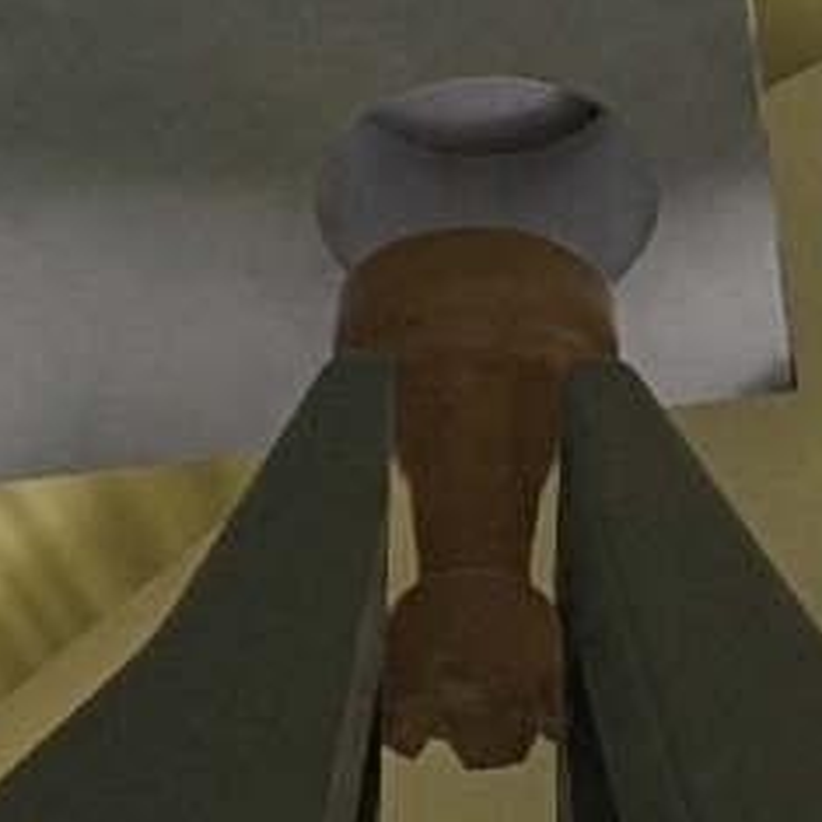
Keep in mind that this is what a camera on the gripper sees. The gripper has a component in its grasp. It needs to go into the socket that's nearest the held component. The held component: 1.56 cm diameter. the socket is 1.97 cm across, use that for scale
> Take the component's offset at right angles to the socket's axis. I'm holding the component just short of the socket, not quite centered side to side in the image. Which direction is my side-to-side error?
Leftward.

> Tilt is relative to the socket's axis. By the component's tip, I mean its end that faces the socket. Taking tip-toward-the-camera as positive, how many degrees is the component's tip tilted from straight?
9 degrees
